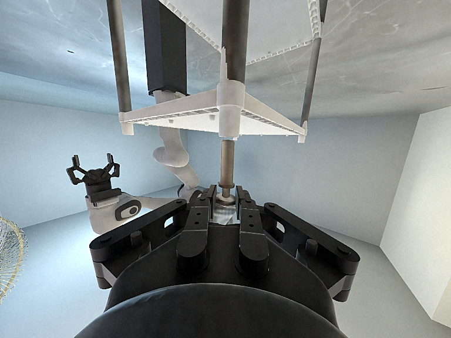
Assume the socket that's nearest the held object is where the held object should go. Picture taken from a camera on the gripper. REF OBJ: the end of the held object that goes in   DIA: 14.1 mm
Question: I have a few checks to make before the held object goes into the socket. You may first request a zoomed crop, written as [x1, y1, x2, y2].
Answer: [180, 90, 280, 190]
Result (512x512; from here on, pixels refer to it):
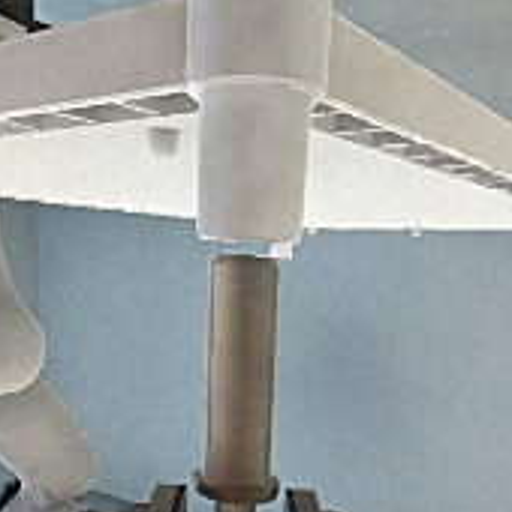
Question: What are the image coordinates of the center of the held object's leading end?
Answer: (244, 252)
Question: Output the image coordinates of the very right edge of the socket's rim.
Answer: (288, 242)
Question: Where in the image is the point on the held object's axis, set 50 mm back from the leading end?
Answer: (228, 486)
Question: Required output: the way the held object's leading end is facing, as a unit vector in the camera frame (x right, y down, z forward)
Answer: [0.07, -0.95, -0.31]
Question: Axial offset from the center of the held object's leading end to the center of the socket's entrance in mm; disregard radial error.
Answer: 2 mm
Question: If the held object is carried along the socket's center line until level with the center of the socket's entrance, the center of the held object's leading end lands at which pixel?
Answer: (245, 240)
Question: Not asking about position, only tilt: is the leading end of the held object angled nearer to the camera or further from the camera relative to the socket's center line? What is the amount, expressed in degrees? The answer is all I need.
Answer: Nearer, 6 degrees
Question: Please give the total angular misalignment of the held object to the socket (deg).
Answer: 6 degrees
